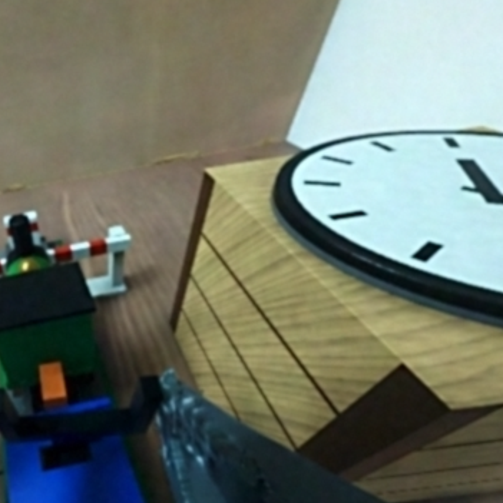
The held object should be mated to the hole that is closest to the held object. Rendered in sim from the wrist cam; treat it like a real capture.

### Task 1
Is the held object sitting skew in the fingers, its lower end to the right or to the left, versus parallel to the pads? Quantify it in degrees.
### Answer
Right, 1 degree
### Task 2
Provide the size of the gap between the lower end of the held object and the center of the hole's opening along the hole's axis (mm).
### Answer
20 mm
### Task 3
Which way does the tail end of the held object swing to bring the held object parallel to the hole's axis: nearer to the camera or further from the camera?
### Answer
Further
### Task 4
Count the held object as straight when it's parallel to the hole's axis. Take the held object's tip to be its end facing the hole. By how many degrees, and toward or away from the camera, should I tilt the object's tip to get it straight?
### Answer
7 degrees, toward the camera.
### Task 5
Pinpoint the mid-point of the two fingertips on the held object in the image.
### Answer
(73, 406)
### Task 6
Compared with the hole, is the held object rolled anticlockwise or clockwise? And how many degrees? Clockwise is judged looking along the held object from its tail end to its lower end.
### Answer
Clockwise, 8 degrees
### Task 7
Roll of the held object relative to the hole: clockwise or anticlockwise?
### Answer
Clockwise
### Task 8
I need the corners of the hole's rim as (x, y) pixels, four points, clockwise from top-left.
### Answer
(40, 448), (85, 438), (90, 458), (44, 469)
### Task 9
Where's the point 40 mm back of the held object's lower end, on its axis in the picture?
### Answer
(72, 397)
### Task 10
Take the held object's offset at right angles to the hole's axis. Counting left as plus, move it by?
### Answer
6 mm
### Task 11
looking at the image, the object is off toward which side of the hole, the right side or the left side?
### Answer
the right side
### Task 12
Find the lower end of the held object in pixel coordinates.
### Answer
(76, 435)
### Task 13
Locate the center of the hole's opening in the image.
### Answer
(65, 453)
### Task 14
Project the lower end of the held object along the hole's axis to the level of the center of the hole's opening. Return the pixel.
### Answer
(78, 453)
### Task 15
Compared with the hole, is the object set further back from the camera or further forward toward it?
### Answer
Further forward
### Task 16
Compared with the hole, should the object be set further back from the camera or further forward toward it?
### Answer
Further back
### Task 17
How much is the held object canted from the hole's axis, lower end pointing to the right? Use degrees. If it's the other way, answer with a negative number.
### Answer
-1
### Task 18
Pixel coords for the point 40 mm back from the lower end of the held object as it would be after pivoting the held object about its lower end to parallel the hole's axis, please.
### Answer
(68, 384)
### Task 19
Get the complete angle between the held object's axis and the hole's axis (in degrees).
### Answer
7 degrees
